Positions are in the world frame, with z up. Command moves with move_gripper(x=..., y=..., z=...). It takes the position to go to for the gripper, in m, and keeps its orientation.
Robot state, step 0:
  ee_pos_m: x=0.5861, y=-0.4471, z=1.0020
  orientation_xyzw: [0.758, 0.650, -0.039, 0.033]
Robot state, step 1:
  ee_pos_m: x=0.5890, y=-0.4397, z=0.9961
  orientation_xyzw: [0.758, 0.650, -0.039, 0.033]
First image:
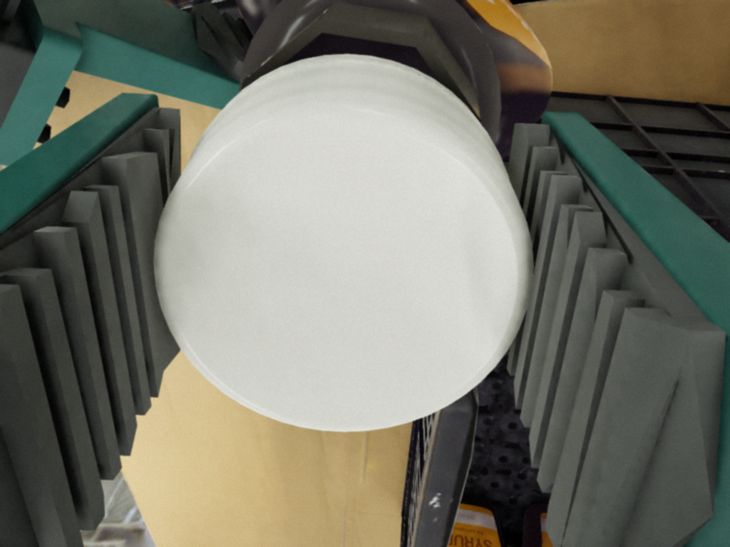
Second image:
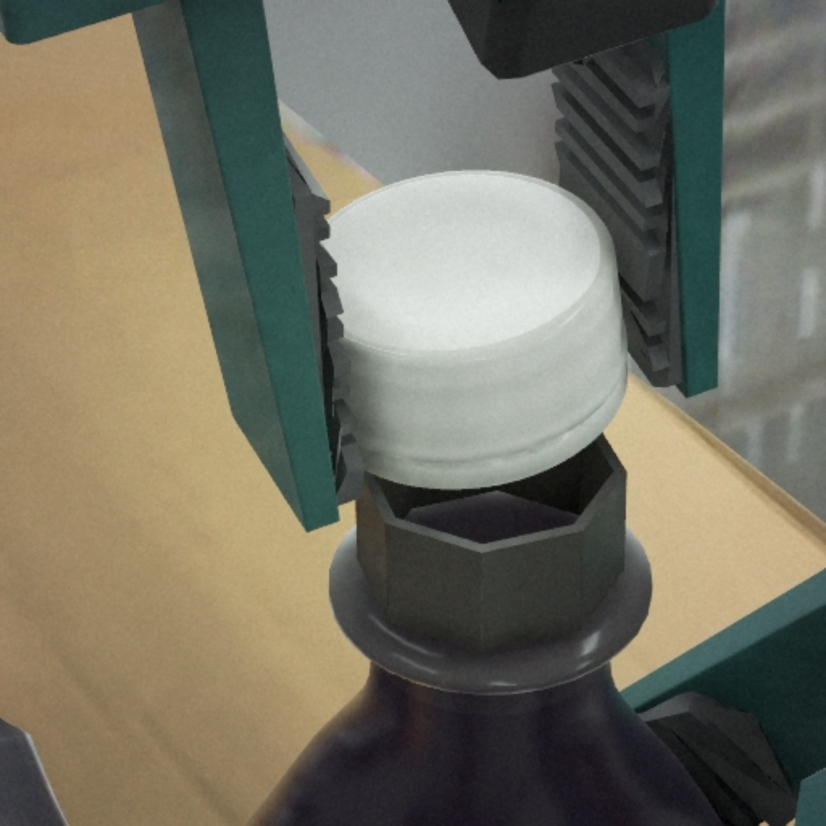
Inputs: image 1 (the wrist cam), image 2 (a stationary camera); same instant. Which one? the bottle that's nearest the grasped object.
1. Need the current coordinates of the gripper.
x=0.5890, y=-0.4397, z=0.9961

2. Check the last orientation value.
[0.758, 0.650, -0.039, 0.033]

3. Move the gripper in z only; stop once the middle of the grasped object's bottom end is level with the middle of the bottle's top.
move_gripper(x=0.5890, y=-0.4397, z=0.9884)
